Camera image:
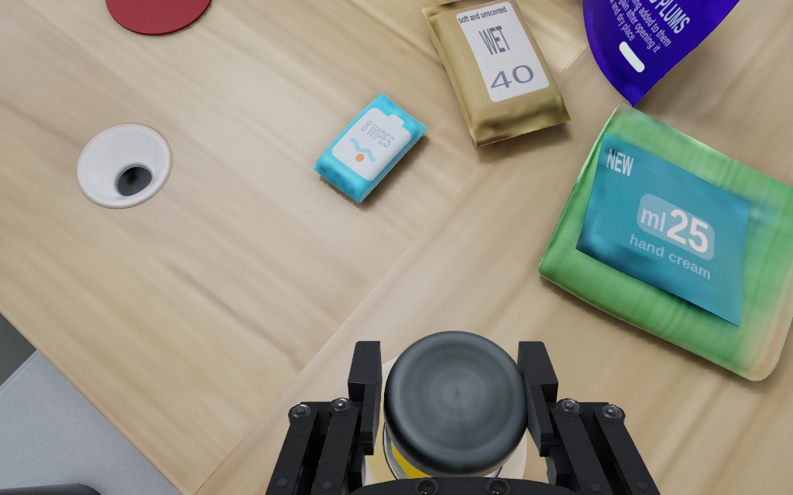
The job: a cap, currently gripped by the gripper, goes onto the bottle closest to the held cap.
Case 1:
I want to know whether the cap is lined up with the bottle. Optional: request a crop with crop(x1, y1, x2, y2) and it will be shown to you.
crop(330, 235, 590, 495)
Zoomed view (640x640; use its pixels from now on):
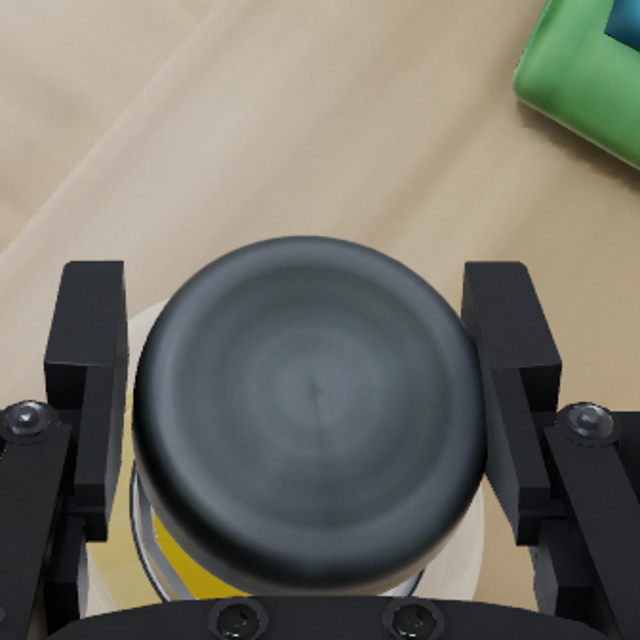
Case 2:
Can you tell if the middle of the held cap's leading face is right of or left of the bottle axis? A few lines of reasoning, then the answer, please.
Leading end at (305, 426), bottle at (274, 490)
Gap along the axis ≈ 14.4 mm
Pushed straight on, it lands at (294, 434)
Its miss has a component of 21.4 px right
Scale that way ≈ 7.82 px/mm
Offset = 21.4 / 7.82 = 2.7 mm
Final answer: Right
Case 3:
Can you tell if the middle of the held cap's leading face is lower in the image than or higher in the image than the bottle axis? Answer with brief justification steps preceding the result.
Leading end at (305, 426), bottle at (274, 490)
Gap along the axis ≈ 14.4 mm
Pushed straight on, it lands at (294, 434)
Its miss has a component of 56.4 px up in the image
Scale that way ≈ 8.14 px/mm
Offset = 56.4 / 8.14 = 6.9 mm
Final answer: Higher
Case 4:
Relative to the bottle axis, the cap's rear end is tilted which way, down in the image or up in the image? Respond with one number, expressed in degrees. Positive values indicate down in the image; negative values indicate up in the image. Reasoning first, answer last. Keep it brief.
Leading end at (305, 426)
10 mm back along its center line: (312, 398)
If it were straight, that would be at (314, 419)
The difference has a component of 21.2 px up in the image
At about 9.07 px/mm, that's 21.2 / 9.07 = 2.3 mm
Its rear end leans asin(2.3 / 10) = 13° that way, so its leading end points down in the image
Final answer: -13
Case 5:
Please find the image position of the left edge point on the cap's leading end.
(131, 426)
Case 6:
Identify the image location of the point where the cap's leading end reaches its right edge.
(479, 426)
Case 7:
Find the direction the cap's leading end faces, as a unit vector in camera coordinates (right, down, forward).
[0.00, 0.53, 0.84]
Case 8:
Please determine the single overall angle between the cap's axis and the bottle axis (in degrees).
14
